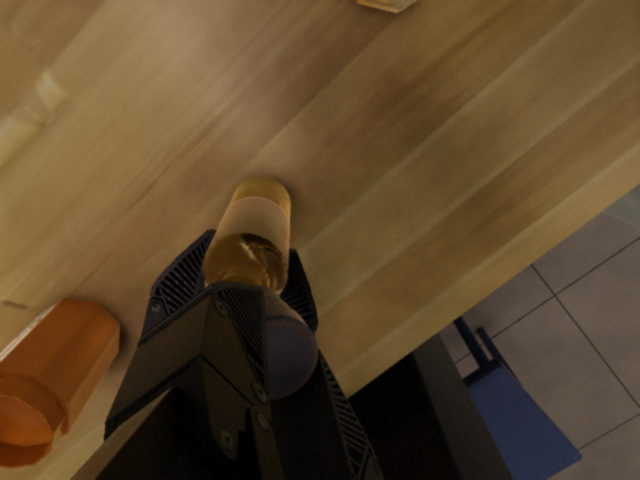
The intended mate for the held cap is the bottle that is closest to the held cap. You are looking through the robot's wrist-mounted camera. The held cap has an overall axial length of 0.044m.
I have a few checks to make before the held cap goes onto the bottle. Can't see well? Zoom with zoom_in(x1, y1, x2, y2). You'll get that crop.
zoom_in(150, 220, 350, 420)
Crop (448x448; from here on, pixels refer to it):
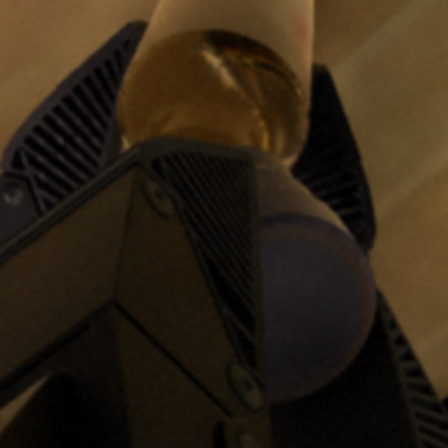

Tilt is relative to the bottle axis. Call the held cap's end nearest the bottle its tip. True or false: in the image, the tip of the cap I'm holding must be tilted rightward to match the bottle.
True

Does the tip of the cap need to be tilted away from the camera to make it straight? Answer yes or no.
no

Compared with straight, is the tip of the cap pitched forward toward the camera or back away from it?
The tip is pitched back away from the camera.

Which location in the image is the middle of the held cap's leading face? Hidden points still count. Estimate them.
[233, 207]

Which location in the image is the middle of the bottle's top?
[198, 178]

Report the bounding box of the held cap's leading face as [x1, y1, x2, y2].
[166, 144, 297, 268]

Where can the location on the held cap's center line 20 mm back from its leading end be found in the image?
[250, 249]

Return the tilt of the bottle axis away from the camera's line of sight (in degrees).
31

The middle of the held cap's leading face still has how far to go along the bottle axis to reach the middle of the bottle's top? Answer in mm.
9.9 mm

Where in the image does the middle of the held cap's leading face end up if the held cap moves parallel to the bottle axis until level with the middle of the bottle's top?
[237, 182]

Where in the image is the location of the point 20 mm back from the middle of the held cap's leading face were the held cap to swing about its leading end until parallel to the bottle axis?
[222, 266]
